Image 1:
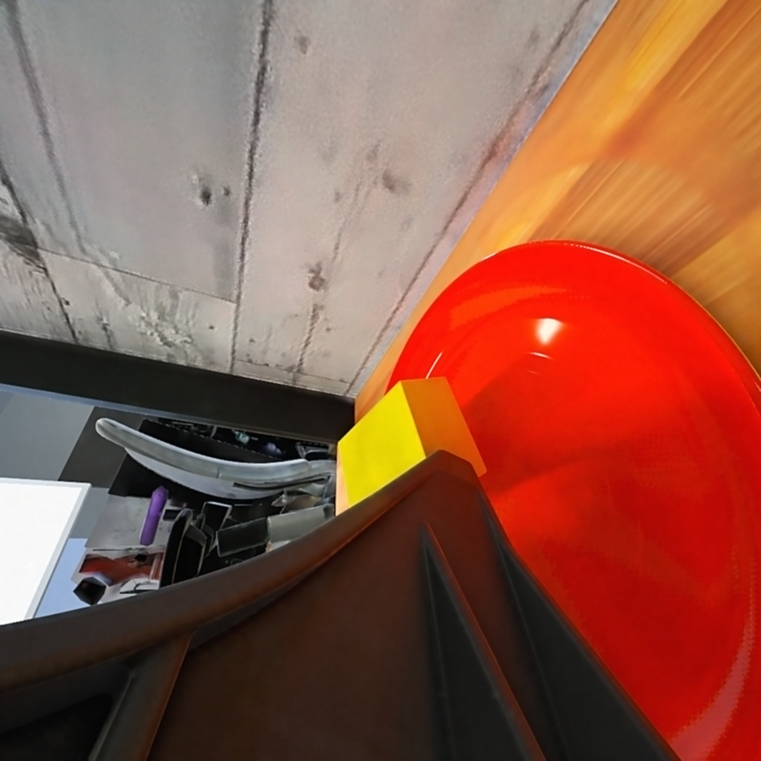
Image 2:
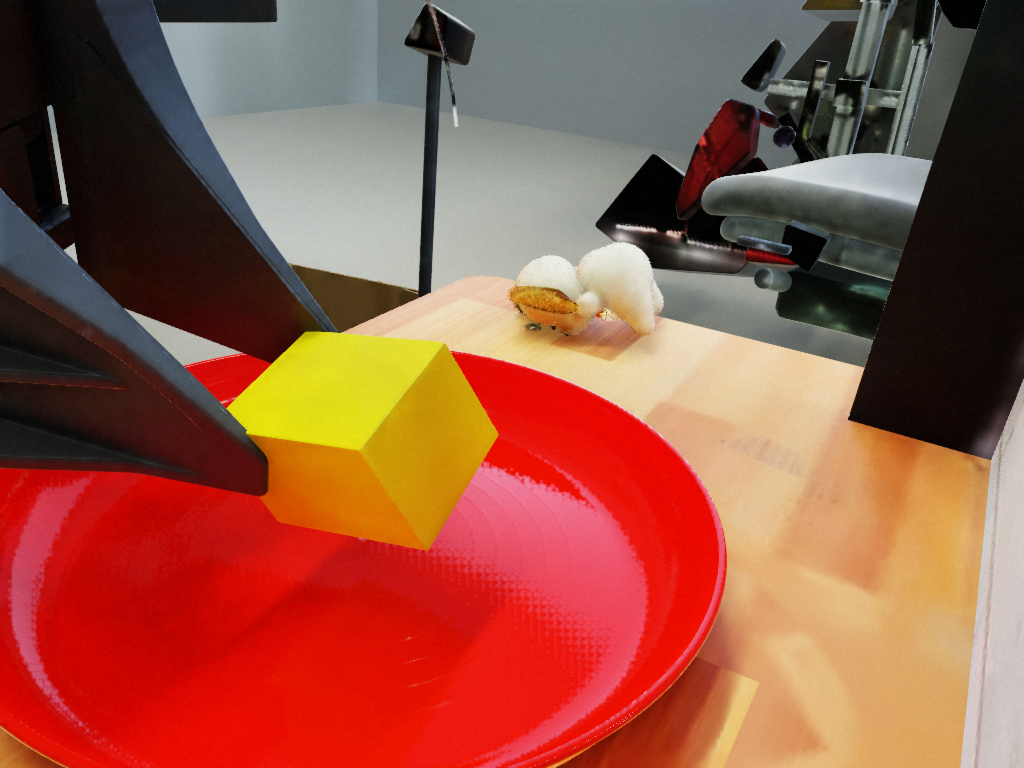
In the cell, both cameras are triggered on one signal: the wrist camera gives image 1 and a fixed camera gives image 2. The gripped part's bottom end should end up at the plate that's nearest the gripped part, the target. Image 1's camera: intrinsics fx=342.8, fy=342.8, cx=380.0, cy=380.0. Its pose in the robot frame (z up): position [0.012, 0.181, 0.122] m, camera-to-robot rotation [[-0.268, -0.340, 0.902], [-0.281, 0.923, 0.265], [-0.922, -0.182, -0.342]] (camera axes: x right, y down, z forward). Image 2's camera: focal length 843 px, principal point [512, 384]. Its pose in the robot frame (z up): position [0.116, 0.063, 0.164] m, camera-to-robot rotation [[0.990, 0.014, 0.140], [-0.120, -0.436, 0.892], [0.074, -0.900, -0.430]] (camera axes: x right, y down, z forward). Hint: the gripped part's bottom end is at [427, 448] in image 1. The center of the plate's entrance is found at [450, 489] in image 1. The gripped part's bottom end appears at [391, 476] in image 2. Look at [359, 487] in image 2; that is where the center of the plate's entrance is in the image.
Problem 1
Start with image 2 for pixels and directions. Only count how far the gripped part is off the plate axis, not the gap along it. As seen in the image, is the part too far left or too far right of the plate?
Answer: Too far right

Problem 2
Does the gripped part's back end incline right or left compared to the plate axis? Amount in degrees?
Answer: Left, 14°

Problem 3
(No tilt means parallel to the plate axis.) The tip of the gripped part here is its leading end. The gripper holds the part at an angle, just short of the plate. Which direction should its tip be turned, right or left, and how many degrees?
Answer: Left, 14 degrees

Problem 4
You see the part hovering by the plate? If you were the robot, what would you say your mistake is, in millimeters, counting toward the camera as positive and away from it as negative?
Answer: +12 mm

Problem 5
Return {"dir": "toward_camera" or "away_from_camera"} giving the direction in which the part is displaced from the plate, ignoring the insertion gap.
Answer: {"dir": "toward_camera"}

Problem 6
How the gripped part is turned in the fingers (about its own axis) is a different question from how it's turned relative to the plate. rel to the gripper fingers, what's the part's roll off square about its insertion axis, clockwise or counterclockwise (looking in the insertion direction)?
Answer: clockwise

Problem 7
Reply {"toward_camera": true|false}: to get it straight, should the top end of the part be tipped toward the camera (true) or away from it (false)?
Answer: {"toward_camera": false}

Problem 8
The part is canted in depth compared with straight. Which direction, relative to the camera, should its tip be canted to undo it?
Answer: Toward the camera
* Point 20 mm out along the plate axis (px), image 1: [402, 485]
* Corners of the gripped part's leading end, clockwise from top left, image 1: [384, 431], [445, 376], [488, 472], [409, 520]
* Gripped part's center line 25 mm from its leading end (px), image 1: [374, 441]
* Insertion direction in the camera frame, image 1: [0.92, 0.18, 0.34]
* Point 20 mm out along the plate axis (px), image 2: [359, 417]
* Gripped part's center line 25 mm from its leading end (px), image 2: [366, 391]
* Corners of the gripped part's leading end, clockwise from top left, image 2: [362, 416], [499, 434], [427, 552], [275, 522]
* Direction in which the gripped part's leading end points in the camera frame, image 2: [0.15, 0.82, 0.56]
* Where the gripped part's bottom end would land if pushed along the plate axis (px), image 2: [391, 514]
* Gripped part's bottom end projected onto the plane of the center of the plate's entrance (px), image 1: [451, 451]

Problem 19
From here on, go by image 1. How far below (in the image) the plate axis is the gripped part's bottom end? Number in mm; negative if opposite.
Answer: -14

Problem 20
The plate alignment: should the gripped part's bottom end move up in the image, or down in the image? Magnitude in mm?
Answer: Down, 14 mm
